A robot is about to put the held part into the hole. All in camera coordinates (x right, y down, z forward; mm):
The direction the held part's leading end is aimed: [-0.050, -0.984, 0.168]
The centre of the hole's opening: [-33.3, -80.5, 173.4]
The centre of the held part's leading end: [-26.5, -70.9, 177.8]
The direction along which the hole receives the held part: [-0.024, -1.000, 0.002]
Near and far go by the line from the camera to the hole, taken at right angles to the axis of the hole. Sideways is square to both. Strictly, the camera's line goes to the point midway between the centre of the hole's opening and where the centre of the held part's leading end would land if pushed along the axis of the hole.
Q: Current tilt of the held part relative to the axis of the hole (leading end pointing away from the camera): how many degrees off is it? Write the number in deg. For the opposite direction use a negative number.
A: 10
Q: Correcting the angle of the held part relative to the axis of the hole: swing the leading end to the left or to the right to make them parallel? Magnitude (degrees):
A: 0°
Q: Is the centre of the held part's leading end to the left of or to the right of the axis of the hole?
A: right
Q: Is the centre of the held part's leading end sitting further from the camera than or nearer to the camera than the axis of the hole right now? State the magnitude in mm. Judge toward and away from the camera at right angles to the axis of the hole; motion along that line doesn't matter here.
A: 3 mm further
